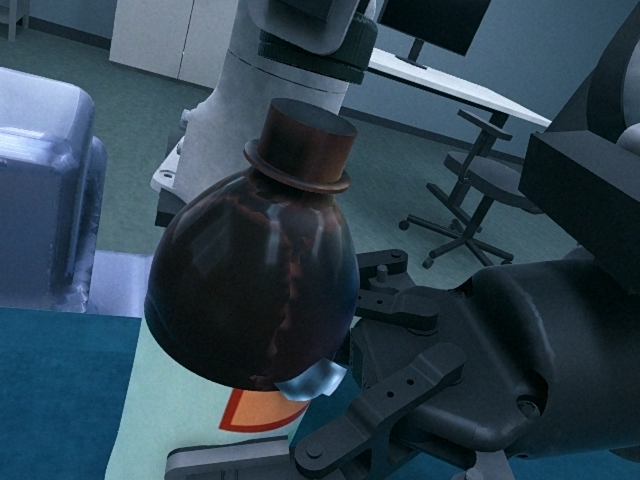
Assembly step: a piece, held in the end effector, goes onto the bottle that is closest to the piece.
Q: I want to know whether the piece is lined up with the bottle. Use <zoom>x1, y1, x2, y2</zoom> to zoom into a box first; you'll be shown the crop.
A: <zoom>210, 0, 430, 220</zoom>
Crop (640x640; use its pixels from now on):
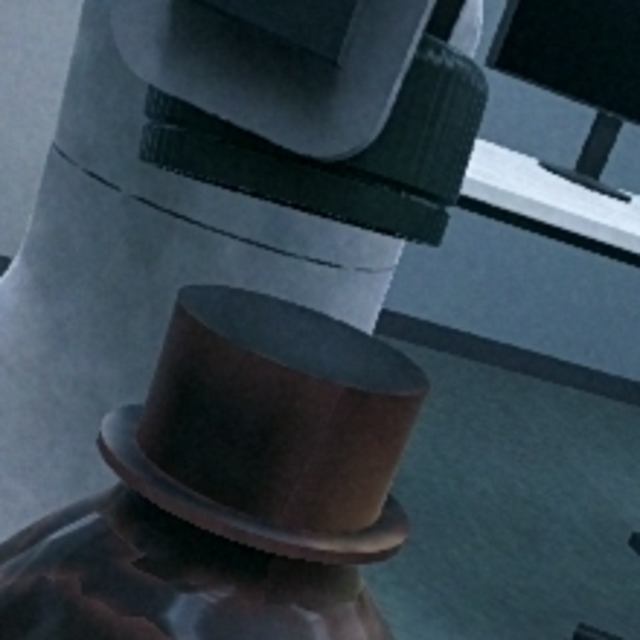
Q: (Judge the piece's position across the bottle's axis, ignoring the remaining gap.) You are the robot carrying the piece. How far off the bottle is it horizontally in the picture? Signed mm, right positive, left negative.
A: -5.3 mm
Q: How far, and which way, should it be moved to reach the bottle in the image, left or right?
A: 5.3 mm right
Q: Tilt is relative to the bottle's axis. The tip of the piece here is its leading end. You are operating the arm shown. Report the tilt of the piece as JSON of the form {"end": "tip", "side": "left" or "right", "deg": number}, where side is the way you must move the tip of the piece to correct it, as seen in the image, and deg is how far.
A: {"end": "tip", "side": "left", "deg": 4.6}
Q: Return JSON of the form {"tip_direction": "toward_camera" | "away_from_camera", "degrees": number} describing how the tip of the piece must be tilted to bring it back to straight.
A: {"tip_direction": "away_from_camera", "degrees": 9.6}
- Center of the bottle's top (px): (306,337)
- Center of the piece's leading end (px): (289,205)
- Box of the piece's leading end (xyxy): [137, 160, 439, 248]
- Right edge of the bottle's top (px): (431,383)
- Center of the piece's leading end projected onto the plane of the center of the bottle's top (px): (253,313)
